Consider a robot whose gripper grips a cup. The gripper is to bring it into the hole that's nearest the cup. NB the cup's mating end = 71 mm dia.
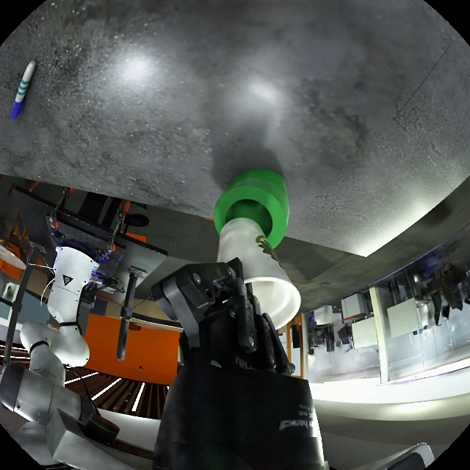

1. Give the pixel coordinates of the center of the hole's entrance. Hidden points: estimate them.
(248, 222)

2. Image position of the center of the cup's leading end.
(241, 236)

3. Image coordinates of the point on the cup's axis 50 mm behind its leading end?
(245, 255)

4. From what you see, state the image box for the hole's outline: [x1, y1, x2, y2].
[225, 199, 272, 243]

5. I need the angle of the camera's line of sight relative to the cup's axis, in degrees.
31°

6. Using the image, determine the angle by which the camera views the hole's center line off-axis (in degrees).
28°

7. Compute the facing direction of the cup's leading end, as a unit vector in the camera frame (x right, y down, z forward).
[-0.08, -0.50, 0.86]

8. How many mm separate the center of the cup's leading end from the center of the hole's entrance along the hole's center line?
Hard to tell from this far: about 0 to 33 mm. A closer look would settle it.

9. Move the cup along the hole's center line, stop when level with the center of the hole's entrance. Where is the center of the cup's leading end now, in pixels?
(243, 232)

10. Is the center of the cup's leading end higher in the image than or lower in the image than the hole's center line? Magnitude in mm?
Lower, 19 mm

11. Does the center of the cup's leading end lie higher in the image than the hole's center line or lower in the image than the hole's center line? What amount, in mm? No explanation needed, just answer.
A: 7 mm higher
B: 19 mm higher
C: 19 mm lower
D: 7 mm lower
C

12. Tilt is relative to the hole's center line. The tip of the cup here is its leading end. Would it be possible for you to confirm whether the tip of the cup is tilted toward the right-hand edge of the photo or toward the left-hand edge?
It is tilted toward the left-hand edge.

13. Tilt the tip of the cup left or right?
Right

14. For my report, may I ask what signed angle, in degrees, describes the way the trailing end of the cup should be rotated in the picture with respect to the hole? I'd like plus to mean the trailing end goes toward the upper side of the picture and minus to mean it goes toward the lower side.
+2°

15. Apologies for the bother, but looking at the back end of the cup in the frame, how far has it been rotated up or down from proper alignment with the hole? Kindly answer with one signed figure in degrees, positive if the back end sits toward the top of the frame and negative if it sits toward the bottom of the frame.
-2°
